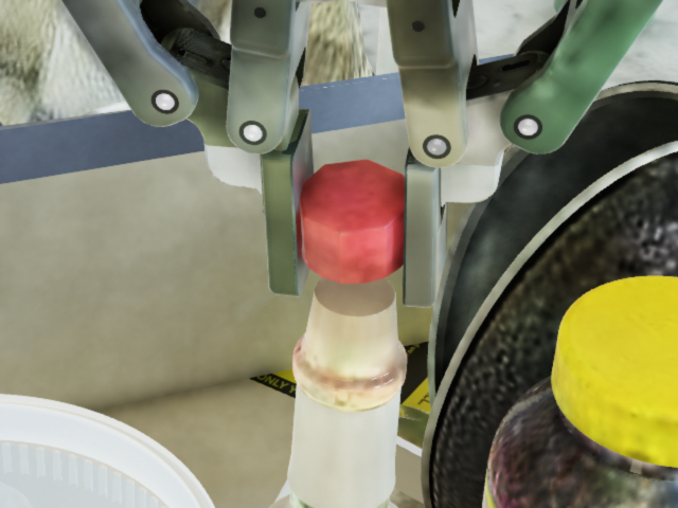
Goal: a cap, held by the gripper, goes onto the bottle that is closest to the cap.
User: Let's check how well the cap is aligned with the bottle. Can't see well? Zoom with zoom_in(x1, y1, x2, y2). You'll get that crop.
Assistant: zoom_in(230, 170, 470, 410)
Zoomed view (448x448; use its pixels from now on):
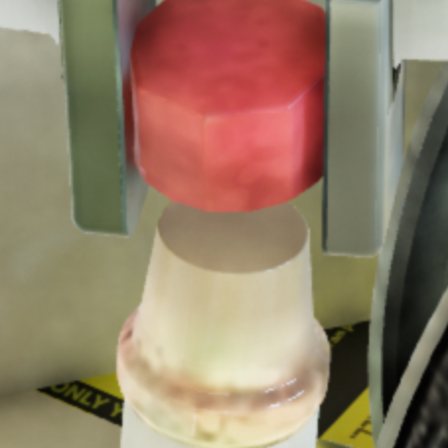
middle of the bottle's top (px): (233, 228)
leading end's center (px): (234, 141)
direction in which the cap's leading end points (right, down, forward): [0.03, 0.75, 0.66]
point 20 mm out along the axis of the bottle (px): (243, 89)
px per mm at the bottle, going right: 8.4
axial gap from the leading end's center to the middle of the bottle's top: 14.1 mm
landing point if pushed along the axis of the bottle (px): (227, 239)

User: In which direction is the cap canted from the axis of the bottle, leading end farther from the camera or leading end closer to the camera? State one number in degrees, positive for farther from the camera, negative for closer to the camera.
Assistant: 6.7

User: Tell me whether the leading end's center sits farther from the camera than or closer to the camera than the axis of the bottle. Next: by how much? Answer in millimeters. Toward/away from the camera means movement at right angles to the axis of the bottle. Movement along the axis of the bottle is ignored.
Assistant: closer, 2.3 mm
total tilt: 8.0°
